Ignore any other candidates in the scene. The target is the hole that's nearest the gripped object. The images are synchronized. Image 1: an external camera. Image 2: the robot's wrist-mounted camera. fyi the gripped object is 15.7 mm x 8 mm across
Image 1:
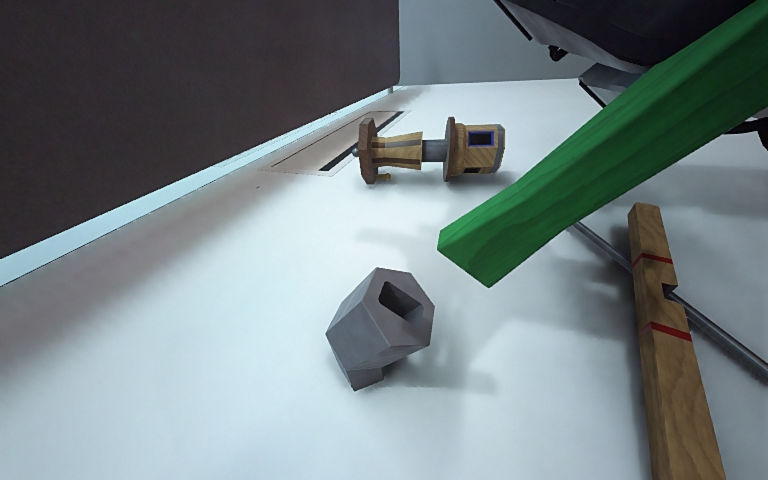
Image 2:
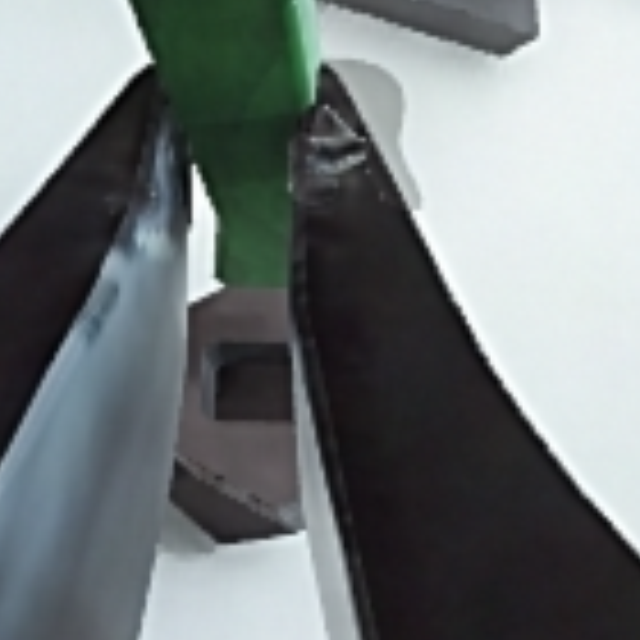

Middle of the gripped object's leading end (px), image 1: (462, 260)
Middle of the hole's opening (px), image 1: (402, 303)
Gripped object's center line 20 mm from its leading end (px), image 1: (545, 200)
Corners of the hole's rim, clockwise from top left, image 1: (385, 279), (424, 305), (420, 329), (377, 301)
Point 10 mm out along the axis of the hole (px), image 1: (420, 291)
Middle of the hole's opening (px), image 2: (276, 382)
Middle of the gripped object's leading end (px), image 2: (295, 252)
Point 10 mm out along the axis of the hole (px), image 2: (269, 365)
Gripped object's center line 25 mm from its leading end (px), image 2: (273, 174)
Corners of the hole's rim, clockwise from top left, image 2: (202, 340), (352, 342), (353, 423), (200, 420)
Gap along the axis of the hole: 33 mm
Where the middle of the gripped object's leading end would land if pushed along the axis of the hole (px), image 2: (314, 325)
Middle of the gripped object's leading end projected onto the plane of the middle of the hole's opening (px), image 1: (386, 314)
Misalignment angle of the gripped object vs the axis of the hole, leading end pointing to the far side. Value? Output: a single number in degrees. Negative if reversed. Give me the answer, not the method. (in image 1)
-1
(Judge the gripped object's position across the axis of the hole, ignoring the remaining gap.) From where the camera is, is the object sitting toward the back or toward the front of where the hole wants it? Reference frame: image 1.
front
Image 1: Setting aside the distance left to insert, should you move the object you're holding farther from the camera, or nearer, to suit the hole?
Farther
